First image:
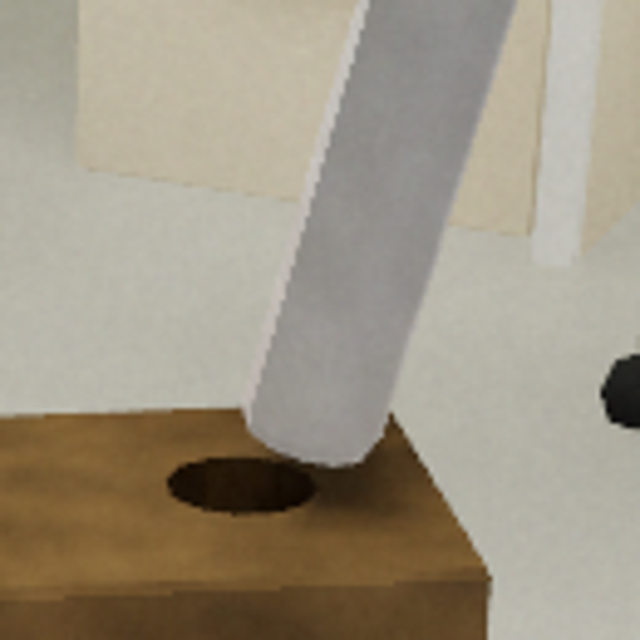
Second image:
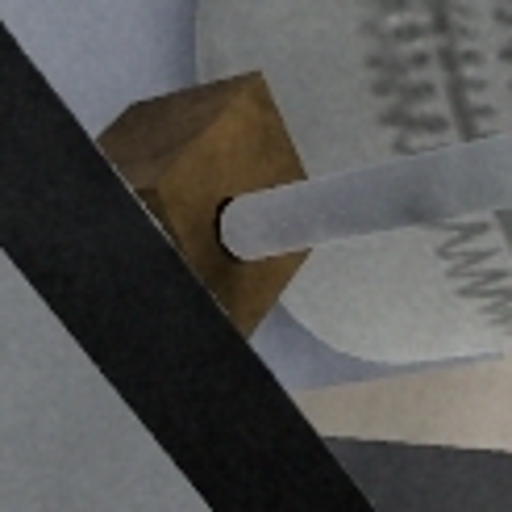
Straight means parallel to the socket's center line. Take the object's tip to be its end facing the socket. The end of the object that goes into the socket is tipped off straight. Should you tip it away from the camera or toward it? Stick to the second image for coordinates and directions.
toward
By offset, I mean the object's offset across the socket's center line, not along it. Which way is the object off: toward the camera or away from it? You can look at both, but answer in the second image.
Toward the camera, 3.5 mm.
